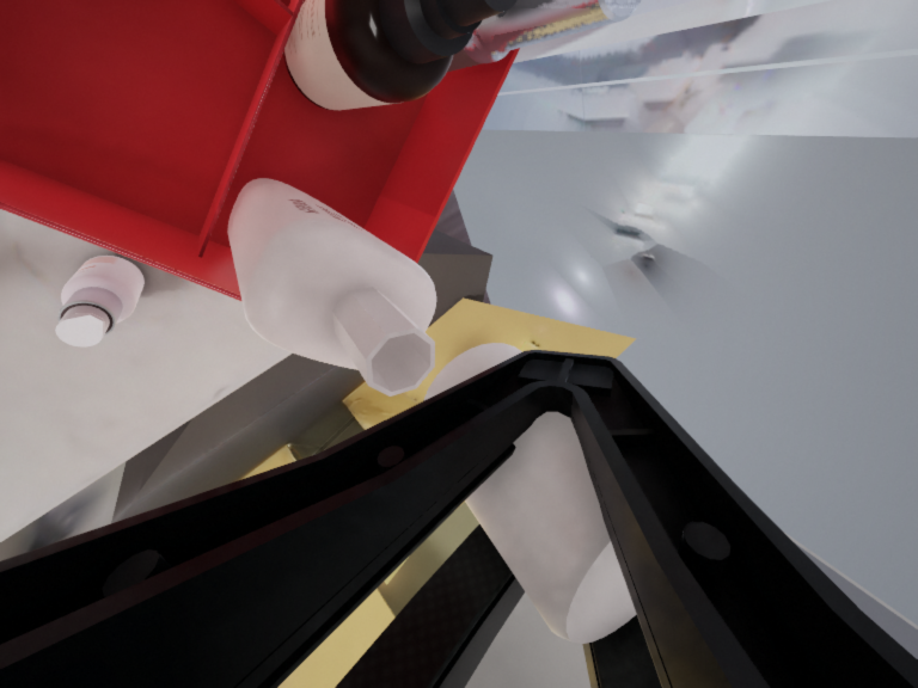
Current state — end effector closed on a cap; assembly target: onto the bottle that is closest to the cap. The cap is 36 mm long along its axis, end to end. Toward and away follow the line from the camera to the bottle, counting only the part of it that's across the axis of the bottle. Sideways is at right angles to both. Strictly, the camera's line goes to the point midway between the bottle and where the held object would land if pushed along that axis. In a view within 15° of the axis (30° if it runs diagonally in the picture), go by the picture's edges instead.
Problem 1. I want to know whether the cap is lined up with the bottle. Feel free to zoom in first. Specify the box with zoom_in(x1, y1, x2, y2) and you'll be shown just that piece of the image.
zoom_in(260, 170, 680, 590)
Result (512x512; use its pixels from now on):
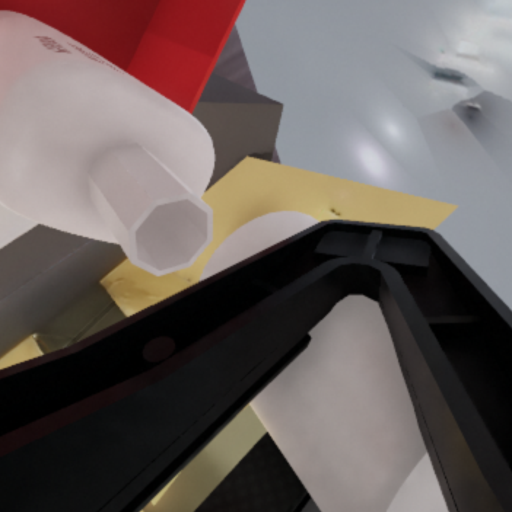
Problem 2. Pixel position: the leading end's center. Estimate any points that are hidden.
(270, 285)
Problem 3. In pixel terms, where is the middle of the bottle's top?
(173, 235)
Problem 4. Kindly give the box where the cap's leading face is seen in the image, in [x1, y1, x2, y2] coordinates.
[194, 211, 335, 353]
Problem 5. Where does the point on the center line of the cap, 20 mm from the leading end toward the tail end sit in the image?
(353, 367)
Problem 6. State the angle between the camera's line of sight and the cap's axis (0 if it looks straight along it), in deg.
45 degrees
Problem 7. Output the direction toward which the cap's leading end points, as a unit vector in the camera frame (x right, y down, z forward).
[-0.46, -0.37, 0.81]
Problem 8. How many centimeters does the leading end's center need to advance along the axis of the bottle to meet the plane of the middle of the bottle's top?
3.1 cm
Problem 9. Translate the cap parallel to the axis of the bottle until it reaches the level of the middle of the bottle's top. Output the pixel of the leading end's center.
(188, 203)
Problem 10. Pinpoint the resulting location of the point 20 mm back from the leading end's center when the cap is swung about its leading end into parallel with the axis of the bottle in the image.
(359, 375)
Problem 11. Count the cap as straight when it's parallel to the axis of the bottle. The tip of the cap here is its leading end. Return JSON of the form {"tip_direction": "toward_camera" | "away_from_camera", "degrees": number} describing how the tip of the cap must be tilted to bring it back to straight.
{"tip_direction": "toward_camera", "degrees": 7}
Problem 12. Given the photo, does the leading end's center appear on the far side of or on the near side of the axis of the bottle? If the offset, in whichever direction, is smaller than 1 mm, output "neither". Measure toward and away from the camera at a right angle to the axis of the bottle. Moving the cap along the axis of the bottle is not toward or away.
near side
